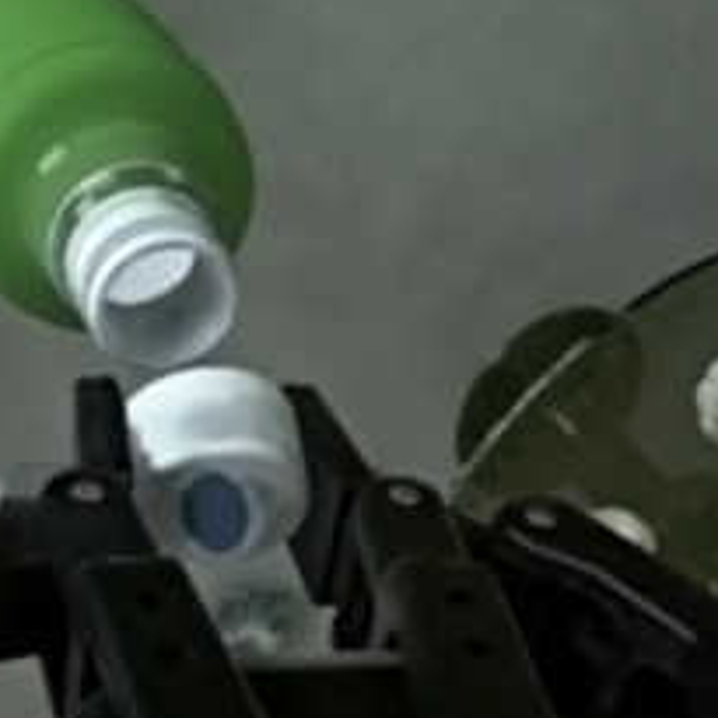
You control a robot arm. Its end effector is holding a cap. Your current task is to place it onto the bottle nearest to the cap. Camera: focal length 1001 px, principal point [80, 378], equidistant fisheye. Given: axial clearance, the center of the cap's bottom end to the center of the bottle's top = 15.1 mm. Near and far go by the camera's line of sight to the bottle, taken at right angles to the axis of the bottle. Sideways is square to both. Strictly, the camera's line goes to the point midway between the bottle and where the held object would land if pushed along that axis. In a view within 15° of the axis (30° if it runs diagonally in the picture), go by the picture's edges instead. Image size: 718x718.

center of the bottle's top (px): [168, 309]
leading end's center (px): [203, 433]
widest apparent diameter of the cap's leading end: 182 px
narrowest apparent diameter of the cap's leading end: 123 px
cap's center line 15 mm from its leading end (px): [214, 504]
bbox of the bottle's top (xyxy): [92, 239, 241, 374]
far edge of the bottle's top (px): [196, 366]
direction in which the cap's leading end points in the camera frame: [-0.03, -0.69, 0.72]
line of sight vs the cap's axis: 48°
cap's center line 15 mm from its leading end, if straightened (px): [230, 489]
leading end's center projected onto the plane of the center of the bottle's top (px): [180, 384]
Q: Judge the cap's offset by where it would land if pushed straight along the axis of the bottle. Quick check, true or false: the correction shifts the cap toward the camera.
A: True
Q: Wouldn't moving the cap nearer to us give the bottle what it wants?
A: Yes
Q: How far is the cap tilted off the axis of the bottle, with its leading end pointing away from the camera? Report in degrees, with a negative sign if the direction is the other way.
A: -7
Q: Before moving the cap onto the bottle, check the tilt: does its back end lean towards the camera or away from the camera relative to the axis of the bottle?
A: away
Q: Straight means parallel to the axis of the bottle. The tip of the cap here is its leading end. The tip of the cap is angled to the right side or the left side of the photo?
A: It is angled to the right side.
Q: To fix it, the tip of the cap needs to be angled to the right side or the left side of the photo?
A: It needs to be angled to the left side.
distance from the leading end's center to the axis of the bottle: 15.5 mm
